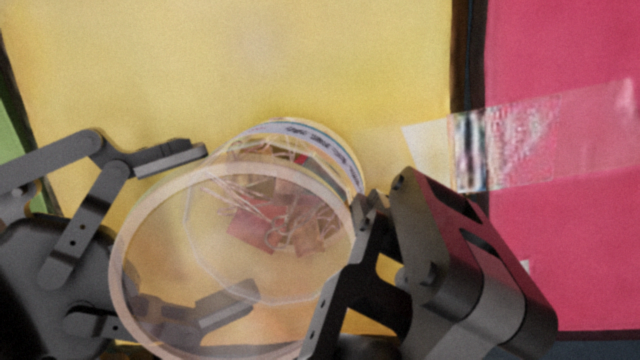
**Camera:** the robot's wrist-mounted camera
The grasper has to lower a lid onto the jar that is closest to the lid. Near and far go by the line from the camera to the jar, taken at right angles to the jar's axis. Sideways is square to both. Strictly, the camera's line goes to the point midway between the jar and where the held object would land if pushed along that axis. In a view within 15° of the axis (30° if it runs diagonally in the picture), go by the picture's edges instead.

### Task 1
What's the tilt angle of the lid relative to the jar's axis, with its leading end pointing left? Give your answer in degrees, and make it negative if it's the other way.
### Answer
+19
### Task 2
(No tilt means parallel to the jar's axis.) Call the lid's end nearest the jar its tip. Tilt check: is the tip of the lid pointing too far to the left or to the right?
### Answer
left
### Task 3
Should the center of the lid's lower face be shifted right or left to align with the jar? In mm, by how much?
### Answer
0.9 mm right
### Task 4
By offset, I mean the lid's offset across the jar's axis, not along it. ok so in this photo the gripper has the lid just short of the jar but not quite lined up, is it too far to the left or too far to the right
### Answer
too far to the left
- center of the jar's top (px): (268, 228)
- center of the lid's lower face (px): (243, 266)
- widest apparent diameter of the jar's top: 178 px
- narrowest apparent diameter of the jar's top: 157 px
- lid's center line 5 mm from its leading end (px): (244, 272)
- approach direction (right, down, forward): [0.13, -0.31, 0.94]
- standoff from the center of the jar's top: 37.2 mm
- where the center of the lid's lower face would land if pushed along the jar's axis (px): (266, 228)
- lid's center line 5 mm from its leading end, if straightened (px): (239, 272)
